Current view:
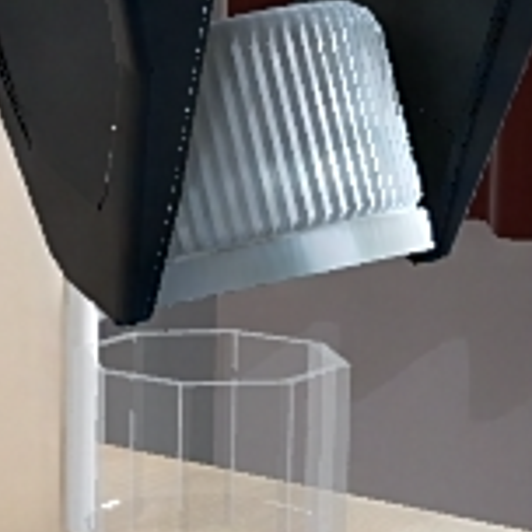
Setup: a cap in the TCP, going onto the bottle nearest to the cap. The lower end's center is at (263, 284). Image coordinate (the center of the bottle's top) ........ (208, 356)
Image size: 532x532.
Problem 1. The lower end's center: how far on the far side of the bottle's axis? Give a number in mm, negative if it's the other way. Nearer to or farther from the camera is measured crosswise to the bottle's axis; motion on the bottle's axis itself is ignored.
-3.6
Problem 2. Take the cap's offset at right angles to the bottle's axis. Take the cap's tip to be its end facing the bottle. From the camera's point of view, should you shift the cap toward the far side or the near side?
The far side
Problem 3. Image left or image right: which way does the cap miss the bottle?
Image right
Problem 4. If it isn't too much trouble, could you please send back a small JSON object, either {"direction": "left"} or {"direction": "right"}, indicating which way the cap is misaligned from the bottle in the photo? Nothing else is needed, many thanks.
{"direction": "right"}
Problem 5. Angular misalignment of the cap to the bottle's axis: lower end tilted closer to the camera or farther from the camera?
Closer
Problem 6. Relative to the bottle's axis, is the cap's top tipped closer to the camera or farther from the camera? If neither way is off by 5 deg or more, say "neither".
Farther
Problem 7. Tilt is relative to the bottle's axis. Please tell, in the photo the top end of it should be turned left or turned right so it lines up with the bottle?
right
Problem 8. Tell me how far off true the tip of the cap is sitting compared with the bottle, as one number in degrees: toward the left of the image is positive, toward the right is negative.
-14°
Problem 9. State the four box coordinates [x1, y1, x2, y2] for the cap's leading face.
[97, 247, 432, 320]
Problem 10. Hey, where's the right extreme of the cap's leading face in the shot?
(432, 247)
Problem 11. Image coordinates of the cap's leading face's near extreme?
(257, 285)
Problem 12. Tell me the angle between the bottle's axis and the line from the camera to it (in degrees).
78
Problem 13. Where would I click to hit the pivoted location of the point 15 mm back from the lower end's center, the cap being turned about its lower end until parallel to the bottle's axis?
(266, 126)
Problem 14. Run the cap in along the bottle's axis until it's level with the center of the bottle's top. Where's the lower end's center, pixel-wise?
(261, 365)
